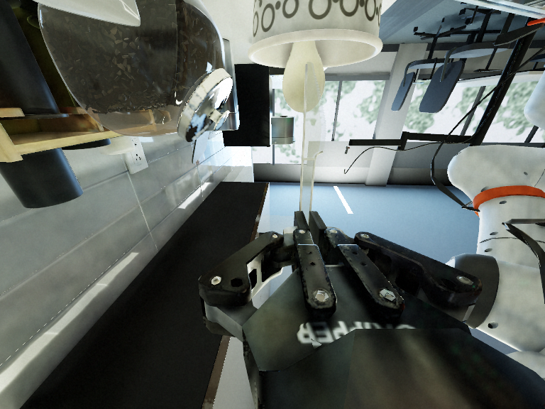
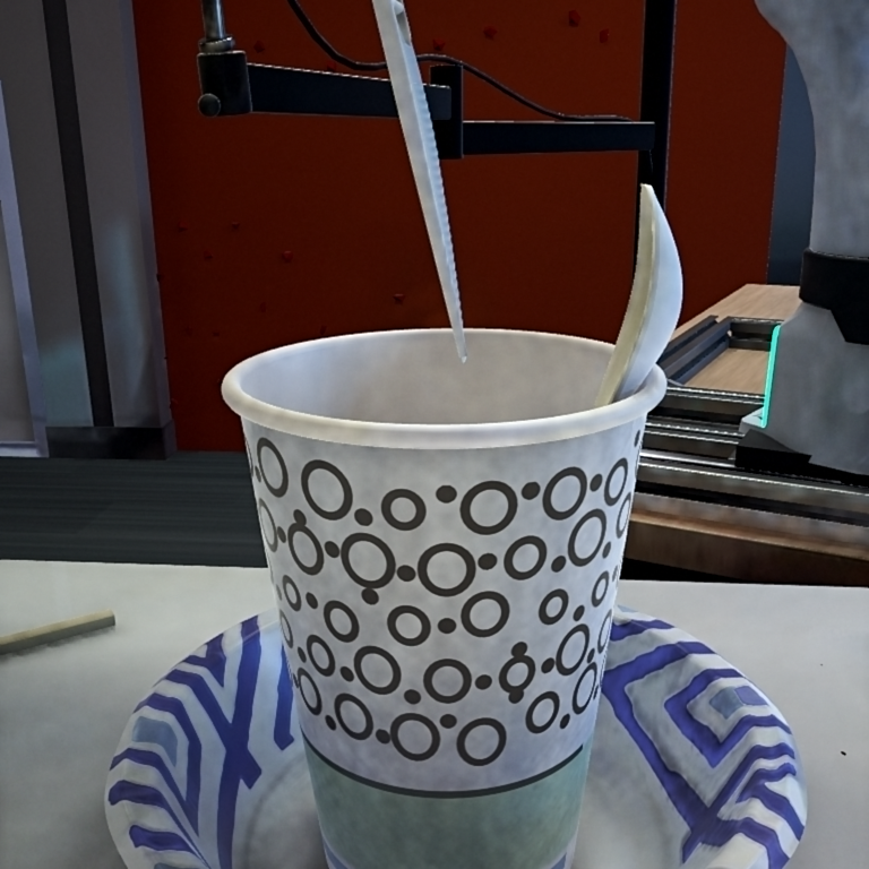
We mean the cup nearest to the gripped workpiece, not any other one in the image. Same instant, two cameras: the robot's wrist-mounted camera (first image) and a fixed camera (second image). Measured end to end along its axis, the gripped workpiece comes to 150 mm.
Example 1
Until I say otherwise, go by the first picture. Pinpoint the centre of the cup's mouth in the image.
(310, 57)
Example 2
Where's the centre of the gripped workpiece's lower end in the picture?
(310, 61)
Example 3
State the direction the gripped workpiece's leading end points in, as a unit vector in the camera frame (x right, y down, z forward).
[0.01, -0.96, -0.26]
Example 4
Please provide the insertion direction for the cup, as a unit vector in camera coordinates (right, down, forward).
[-0.01, -0.88, -0.47]
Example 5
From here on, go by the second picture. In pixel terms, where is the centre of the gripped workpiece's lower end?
(465, 360)
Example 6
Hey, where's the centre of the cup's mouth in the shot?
(441, 368)
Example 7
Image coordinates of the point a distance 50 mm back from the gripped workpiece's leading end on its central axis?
(406, 109)
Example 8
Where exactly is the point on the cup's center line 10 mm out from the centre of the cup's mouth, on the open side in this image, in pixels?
(440, 319)
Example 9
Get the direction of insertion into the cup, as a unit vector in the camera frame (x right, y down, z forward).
[0.01, 0.96, 0.29]
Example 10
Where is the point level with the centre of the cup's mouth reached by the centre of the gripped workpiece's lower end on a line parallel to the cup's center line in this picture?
(465, 368)
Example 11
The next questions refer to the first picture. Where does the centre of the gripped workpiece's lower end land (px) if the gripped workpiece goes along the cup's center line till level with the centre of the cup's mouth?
(310, 59)
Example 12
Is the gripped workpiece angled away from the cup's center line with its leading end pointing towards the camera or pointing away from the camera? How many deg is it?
Away, 12°
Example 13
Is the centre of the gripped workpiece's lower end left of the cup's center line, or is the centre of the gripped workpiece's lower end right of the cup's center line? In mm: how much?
0 mm
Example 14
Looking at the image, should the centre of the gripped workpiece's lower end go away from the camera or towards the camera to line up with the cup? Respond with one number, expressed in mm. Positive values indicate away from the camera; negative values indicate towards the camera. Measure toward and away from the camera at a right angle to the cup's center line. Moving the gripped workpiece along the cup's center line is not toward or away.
-5
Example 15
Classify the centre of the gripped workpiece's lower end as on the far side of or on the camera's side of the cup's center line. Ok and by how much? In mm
Far side, 5 mm
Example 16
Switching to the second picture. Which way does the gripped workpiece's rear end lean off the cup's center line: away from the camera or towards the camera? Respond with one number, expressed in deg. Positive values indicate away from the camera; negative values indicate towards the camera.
+1
